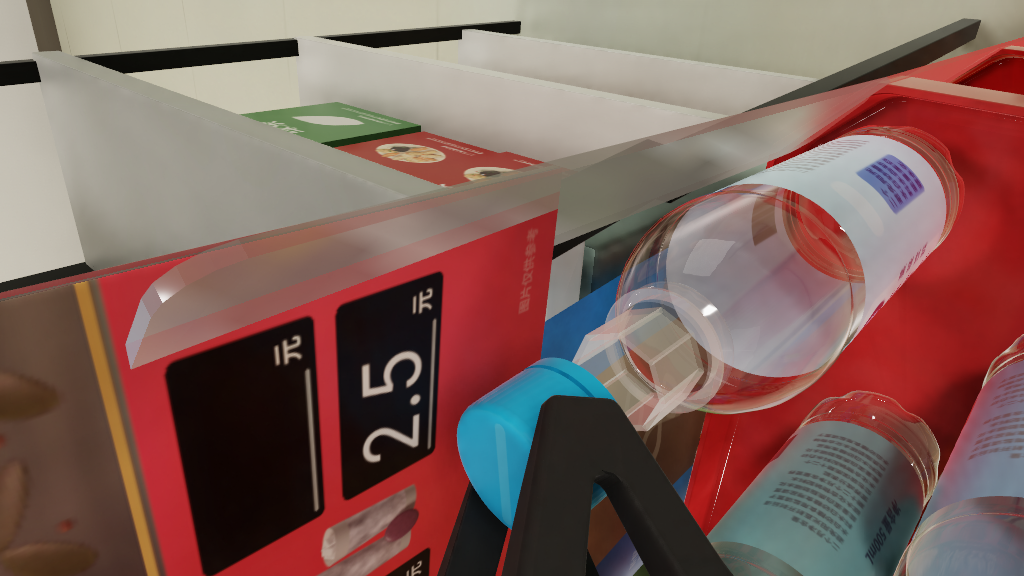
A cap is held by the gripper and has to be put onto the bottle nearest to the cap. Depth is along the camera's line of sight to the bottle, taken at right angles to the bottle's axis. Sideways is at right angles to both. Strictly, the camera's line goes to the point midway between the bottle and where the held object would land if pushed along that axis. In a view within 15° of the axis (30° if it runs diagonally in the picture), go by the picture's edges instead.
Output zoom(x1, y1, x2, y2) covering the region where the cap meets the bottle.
zoom(400, 280, 650, 530)
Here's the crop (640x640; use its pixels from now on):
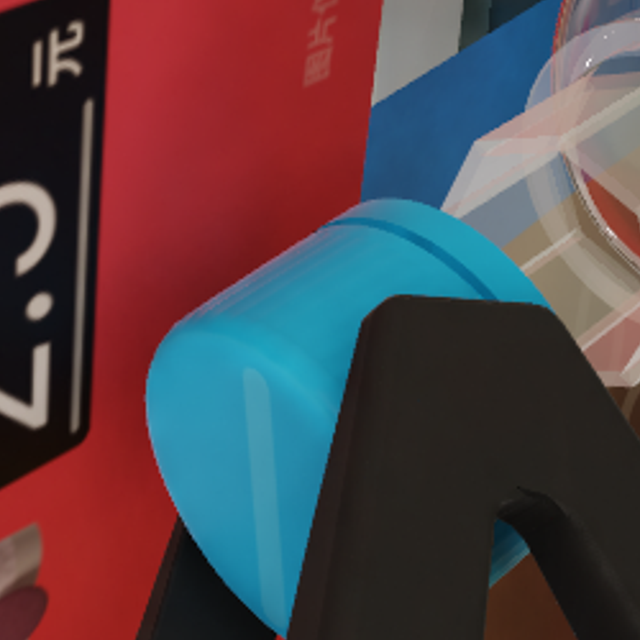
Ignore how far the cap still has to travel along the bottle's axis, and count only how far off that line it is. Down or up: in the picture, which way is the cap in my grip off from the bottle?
down
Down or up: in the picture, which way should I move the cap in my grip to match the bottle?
up
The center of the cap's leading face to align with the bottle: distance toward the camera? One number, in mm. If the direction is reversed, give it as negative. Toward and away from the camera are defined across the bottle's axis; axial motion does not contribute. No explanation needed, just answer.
2.4
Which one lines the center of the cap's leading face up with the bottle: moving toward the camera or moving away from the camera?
toward
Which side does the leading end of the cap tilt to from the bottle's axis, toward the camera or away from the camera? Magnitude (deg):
5.8° toward
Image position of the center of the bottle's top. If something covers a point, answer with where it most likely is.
(552, 262)
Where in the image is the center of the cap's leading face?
(447, 366)
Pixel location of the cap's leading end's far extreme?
(365, 424)
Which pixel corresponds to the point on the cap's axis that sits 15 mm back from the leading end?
(317, 463)
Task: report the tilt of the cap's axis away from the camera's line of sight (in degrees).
53.9
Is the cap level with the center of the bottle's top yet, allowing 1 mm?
no
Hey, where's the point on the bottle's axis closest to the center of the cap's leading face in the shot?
(450, 335)
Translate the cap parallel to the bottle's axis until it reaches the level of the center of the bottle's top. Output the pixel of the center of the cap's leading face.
(549, 292)
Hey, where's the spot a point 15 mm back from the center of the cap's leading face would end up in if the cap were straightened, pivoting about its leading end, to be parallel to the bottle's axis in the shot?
(325, 455)
